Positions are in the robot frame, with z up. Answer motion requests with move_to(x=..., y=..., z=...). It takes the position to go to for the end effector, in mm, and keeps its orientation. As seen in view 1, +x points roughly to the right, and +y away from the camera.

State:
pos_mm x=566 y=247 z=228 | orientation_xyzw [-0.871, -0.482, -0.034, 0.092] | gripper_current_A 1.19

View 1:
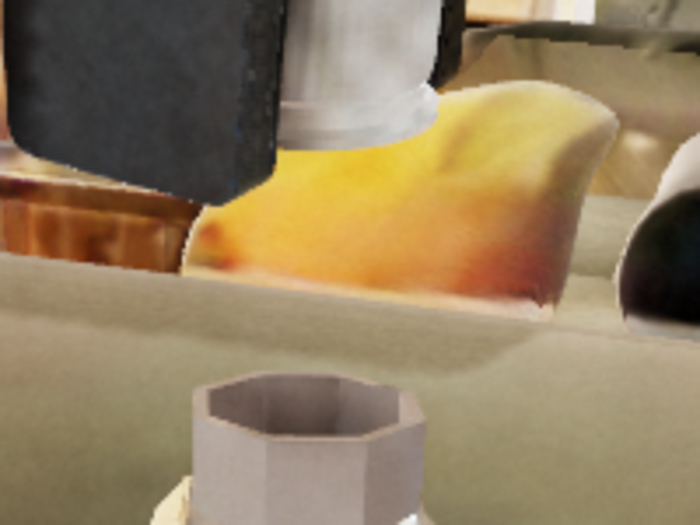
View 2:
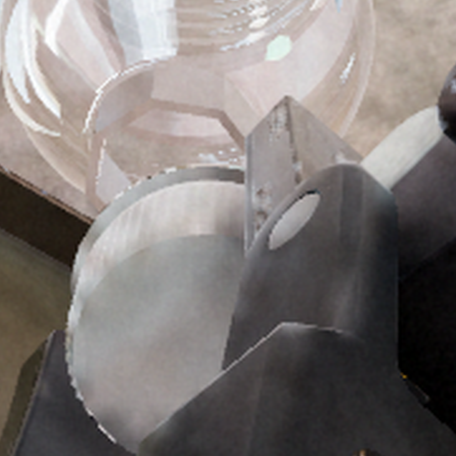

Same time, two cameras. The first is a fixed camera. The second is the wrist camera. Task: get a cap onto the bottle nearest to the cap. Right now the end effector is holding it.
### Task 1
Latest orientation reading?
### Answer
[-0.871, -0.482, -0.034, 0.092]
